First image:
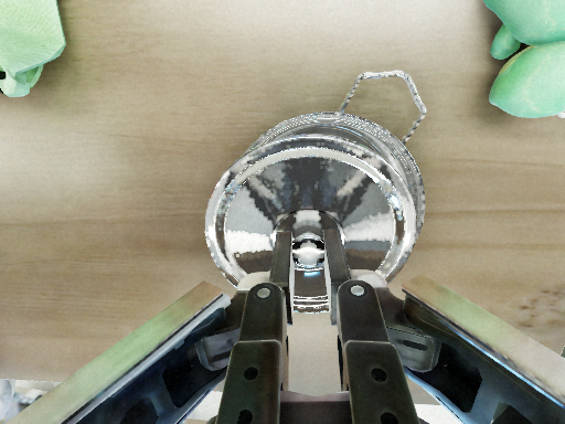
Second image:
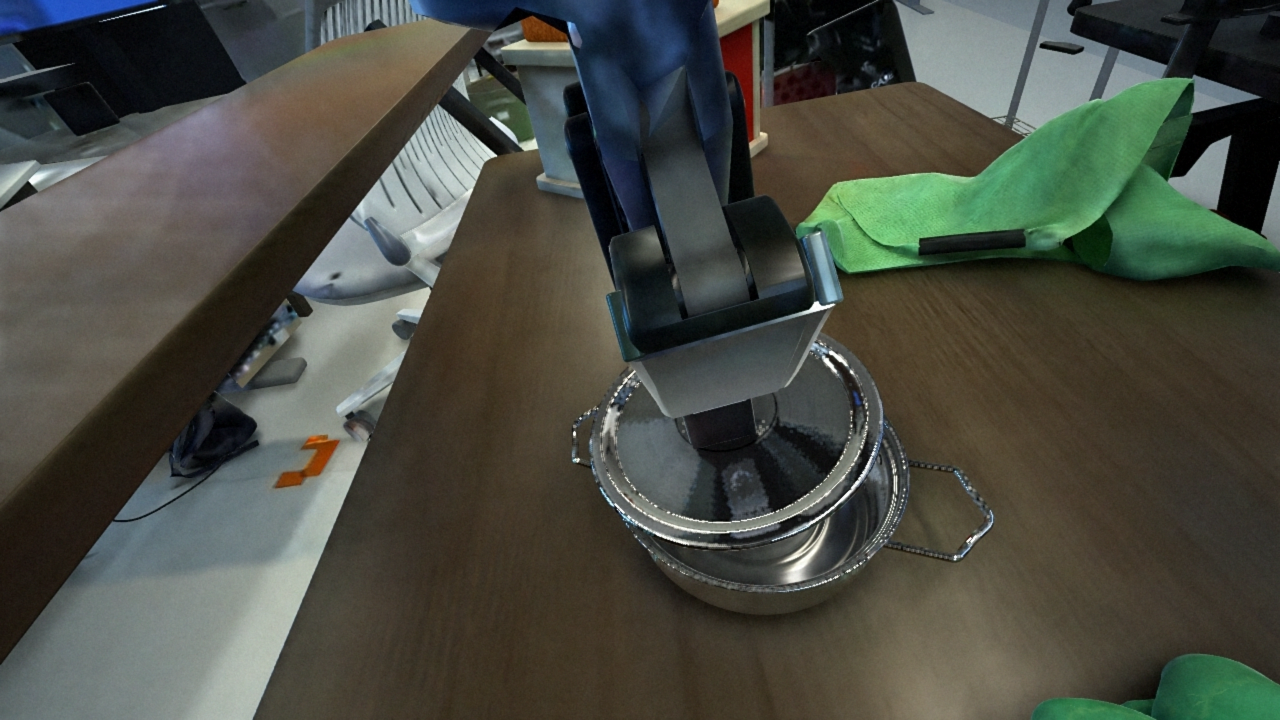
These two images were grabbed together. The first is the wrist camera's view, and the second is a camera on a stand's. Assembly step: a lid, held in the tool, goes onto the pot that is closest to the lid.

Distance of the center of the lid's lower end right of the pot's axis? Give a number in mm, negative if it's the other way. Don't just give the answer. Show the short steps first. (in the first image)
Leading end at (307, 237), pot at (322, 215)
Gap along the axis ≈ 11.2 mm
Pushed straight on, it lands at (307, 227)
Its miss has a component of 15.8 px left
Scale that way ≈ 1.96 px/mm
Offset = 15.8 / 1.96 = 8.1 mm
Final answer: -8.1
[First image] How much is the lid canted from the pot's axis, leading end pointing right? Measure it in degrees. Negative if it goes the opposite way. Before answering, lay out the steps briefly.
Leading end at (307, 237)
10 mm back along its center line: (308, 249)
If it were straight, that would be at (308, 246)
The difference has a component of 0.1 px right
At about 2.23 px/mm, that's 0.1 / 2.23 = 0.0 mm
Its back end leans asin(0.0 / 10) = 0° that way
Final answer: 0
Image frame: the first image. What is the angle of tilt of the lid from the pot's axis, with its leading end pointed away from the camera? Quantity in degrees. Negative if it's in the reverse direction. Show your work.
Leading end at (307, 237)
10 mm back along its center line: (308, 249)
If it were straight, that would be at (308, 246)
The difference has a component of 2.7 px away from the camera
At about 1.97 px/mm, that's 2.7 / 1.97 = 1.4 mm
Its back end leans asin(1.4 / 10) = 8° that way, so its leading end points toward the camera
Final answer: -8
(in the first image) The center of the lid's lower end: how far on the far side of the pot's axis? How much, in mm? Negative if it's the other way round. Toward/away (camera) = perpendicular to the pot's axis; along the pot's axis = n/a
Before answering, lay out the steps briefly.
The first image: leading end at (307, 237), pot at (322, 215)
The second image: leading end at (726, 417), pot at (751, 451)
Let g be the gap along the axis, d the offset away from the first image's camera, and s the offset to the right in the first image
s ≈ -8.1 mm
In the first image it looks 9.1 mm out along the axis: 0.38 g + 0.92 d + 0.07 s = 9.1
In the second image it looks 11.7 mm out along the axis: 0.63 g - 0.22 d - 0.74 s = 11.7
Solving: g = 11.1 mm, d = 5.9 mm
Final answer: 5.9
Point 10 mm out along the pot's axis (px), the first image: (323, 223)
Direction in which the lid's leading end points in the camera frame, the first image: [0.06, -0.48, 0.87]
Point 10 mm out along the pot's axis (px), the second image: (750, 432)
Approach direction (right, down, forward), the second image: [0.15, 0.75, 0.65]
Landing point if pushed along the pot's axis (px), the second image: (728, 438)
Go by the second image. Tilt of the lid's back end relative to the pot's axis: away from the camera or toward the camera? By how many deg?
Toward, 2 degrees
